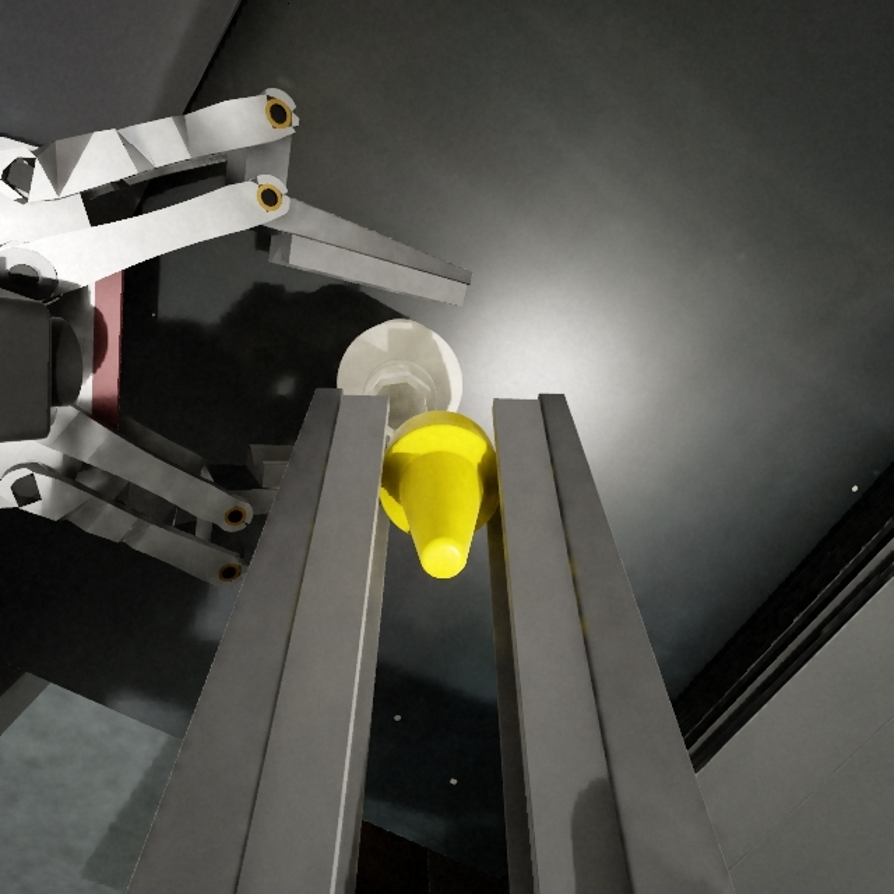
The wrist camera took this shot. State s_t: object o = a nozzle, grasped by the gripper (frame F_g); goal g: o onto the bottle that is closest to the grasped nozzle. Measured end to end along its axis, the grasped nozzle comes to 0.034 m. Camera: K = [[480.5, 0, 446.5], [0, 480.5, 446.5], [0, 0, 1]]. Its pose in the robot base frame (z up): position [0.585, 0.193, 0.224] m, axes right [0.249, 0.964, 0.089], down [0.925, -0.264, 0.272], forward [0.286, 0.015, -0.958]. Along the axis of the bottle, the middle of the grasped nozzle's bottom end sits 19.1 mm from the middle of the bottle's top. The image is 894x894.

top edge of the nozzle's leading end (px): [439, 409]
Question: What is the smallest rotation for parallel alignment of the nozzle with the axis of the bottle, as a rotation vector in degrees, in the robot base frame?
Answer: [-4, 0, 0]
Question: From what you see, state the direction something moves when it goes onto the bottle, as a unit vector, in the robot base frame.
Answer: [0.00, 0.00, -1.00]
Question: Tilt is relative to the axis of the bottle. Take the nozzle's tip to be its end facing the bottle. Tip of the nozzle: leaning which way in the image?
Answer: Right
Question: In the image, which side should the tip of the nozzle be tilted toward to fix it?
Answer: Left
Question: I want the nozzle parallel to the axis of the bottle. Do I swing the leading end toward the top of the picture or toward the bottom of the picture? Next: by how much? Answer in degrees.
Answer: 1° down
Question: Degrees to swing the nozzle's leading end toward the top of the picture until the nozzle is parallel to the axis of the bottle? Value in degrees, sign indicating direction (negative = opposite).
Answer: -1
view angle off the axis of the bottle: 11°
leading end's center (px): [439, 463]
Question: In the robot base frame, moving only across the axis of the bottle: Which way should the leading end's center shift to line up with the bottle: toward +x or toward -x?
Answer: -x
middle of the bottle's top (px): [399, 410]
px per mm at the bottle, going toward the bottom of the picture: 4.6
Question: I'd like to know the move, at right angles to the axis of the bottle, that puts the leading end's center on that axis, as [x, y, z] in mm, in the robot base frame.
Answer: [-7.6, -5.5, 0.0]
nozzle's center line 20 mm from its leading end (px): [441, 509]
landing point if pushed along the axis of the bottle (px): [433, 436]
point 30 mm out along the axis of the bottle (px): [398, 449]
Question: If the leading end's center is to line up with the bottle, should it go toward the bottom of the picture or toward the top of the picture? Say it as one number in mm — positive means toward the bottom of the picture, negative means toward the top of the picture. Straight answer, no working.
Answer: -6.0
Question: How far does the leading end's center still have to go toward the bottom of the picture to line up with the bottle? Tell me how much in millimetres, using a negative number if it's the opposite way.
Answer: -6.0
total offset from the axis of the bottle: 9.4 mm
